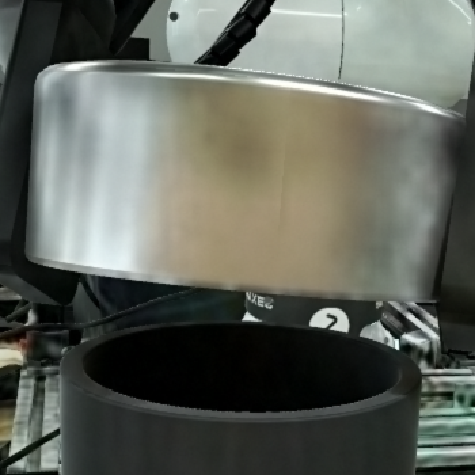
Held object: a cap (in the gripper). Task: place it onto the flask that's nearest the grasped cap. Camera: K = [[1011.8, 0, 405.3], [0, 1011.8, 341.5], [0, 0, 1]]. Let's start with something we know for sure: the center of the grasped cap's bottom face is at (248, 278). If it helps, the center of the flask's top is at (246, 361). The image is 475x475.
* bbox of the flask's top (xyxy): [58, 319, 422, 419]
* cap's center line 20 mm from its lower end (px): (261, 126)
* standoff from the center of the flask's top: 11.4 mm
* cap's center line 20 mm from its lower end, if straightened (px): (253, 125)
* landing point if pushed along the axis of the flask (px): (246, 360)
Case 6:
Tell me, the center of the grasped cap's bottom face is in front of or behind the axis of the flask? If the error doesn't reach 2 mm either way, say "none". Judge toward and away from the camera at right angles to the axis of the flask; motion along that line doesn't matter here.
none
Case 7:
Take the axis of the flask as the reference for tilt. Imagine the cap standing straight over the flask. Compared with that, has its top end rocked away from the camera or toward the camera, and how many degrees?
Away from the camera, 8 degrees.
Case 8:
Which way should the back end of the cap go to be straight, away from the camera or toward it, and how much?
Toward the camera, 8 degrees.
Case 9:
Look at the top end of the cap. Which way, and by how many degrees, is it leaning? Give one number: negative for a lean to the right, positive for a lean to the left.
-3°
